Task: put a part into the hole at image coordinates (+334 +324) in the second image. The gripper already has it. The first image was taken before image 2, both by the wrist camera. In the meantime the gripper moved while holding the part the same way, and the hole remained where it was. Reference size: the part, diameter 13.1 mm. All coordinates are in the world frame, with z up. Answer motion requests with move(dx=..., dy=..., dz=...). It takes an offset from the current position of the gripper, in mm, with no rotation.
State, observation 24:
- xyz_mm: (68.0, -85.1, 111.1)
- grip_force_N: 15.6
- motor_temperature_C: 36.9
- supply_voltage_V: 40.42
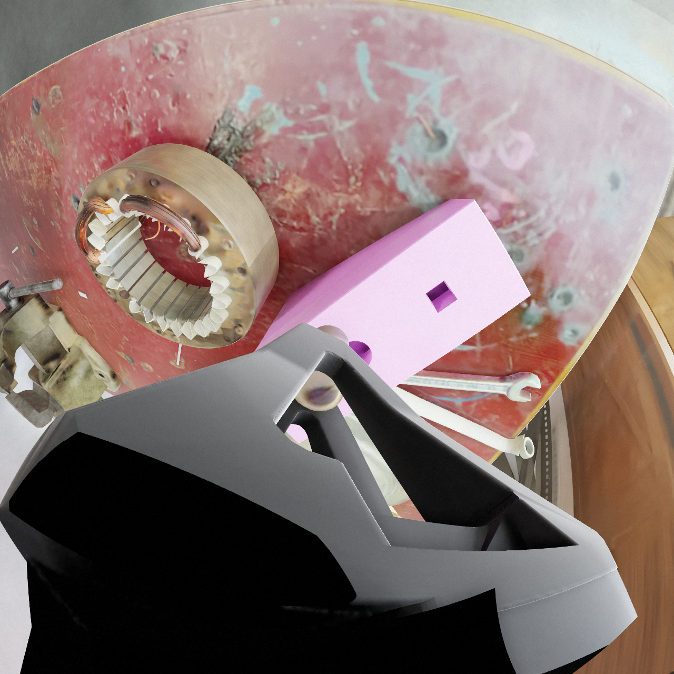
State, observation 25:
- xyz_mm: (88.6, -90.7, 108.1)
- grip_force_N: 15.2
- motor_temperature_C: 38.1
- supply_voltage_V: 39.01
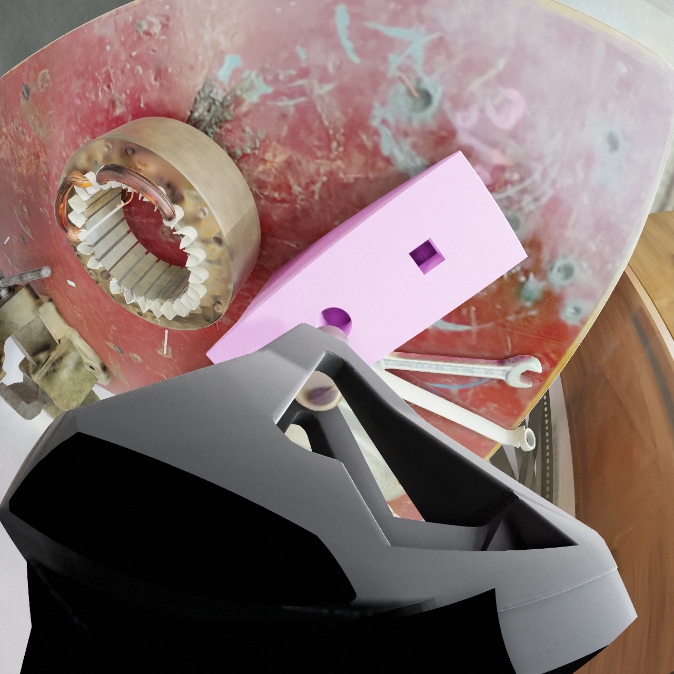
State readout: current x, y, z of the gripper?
(88.6, -90.7, 108.1)
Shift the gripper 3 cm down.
move(dx=0.0, dy=0.0, dz=-30.0)
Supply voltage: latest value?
39.01 V
